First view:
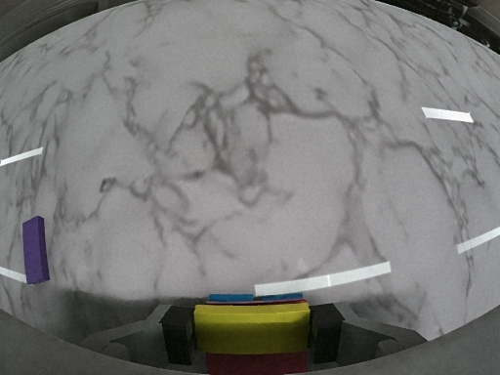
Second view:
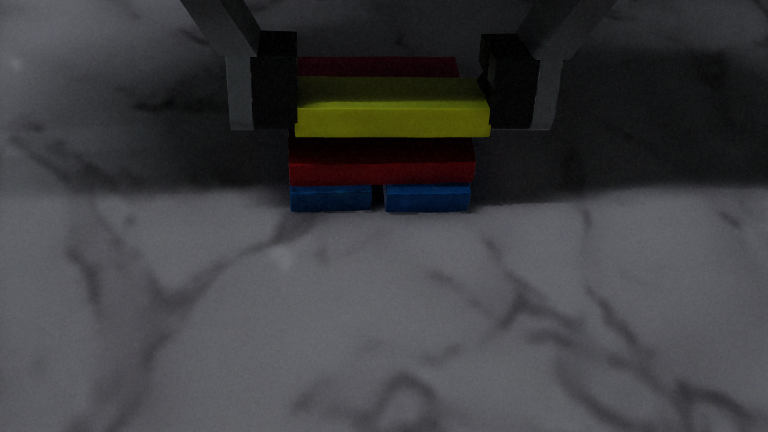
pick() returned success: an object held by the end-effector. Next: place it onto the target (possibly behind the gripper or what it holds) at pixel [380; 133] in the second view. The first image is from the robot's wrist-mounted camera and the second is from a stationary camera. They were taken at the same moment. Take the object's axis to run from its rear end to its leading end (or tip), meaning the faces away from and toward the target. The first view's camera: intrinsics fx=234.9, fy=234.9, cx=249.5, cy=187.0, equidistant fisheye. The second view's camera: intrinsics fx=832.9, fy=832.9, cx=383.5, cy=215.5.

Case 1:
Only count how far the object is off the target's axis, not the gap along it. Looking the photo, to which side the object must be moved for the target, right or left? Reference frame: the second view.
Left

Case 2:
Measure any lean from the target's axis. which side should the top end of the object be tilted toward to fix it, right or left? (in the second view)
right

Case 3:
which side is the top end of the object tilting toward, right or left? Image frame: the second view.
left

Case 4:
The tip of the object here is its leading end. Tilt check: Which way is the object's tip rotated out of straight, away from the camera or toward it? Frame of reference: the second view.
The tip is rotated 19° toward the camera.
